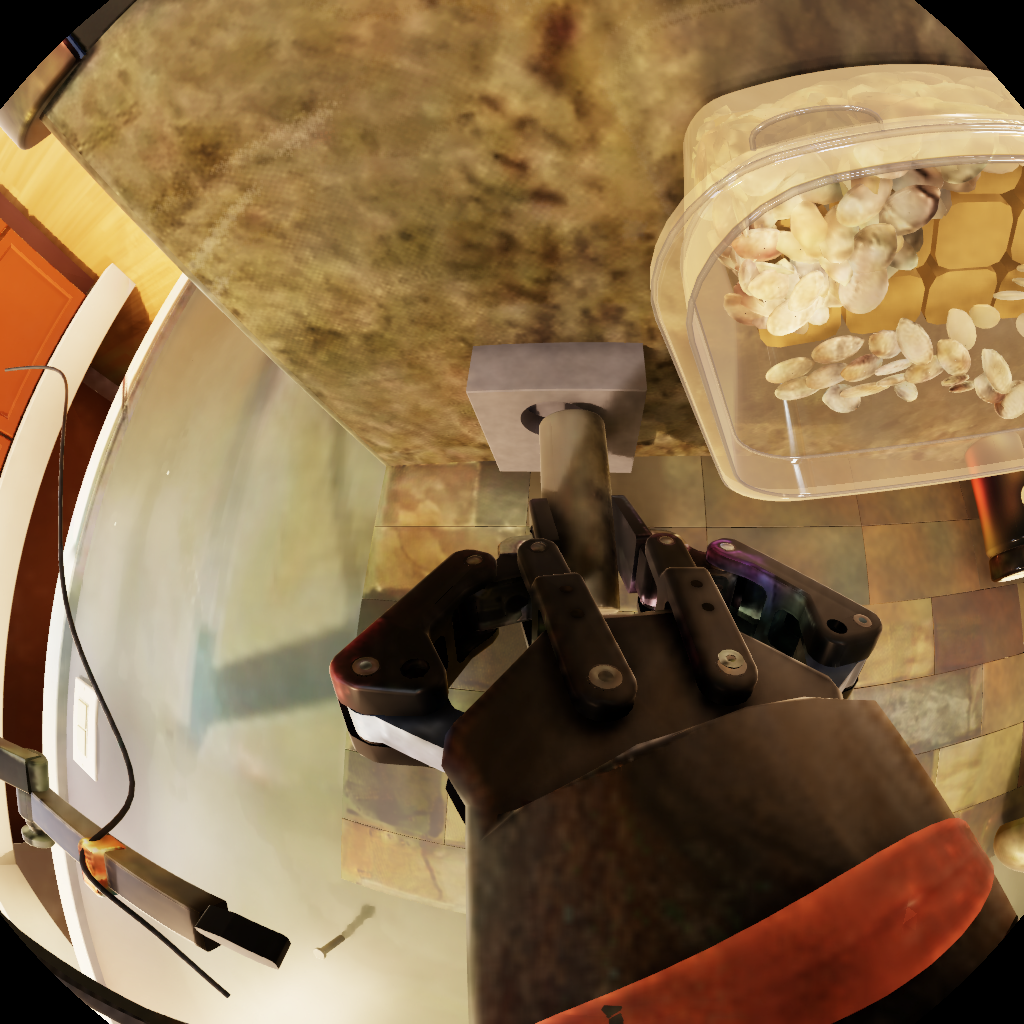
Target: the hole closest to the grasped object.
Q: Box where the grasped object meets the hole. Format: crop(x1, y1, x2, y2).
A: crop(440, 360, 680, 600)
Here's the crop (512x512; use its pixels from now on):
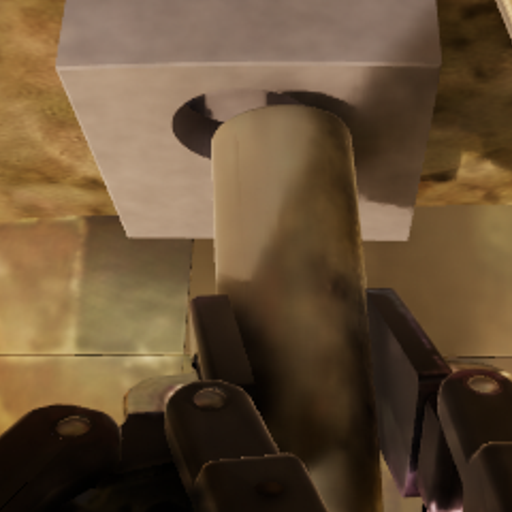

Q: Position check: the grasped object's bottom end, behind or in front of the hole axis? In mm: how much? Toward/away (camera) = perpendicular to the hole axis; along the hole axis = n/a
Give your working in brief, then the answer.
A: Leading end at (280, 140), hole at (246, 129)
Gap along the axis ≈ 4.3 mm
Pushed straight in, it lands at (281, 121)
Its miss has a component of 9.1 px toward the viewer
Scale that way ≈ 2.58 px/mm
Offset = 9.1 / 2.58 = 3.5 mm
Answer: in front, 3.5 mm

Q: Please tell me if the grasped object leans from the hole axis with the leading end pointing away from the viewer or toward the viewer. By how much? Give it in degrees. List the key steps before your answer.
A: If it were straight, the grasped object would be seen about 59° from end-on
It's seen about 59° from end-on
Its back end leans 59 - 59 = 0°
Answer: 0 deg

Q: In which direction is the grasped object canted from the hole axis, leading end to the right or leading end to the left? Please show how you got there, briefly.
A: Leading end at (280, 140)
50 mm back along its center line: (296, 384)
If it were straight, that would be at (273, 385)
The difference has a component of 23.3 px to the right
At about 5.63 px/mm, that's 23.3 / 5.63 = 4.1 mm
Its back end leans asin(4.1 / 50) = 5° that way, so its leading end points to the left
Answer: left
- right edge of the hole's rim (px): (321, 132)
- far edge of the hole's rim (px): (246, 165)
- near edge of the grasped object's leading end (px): (283, 101)
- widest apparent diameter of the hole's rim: 150 px
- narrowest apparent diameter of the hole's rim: 76 px
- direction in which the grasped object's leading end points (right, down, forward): [-0.01, -0.94, 0.34]
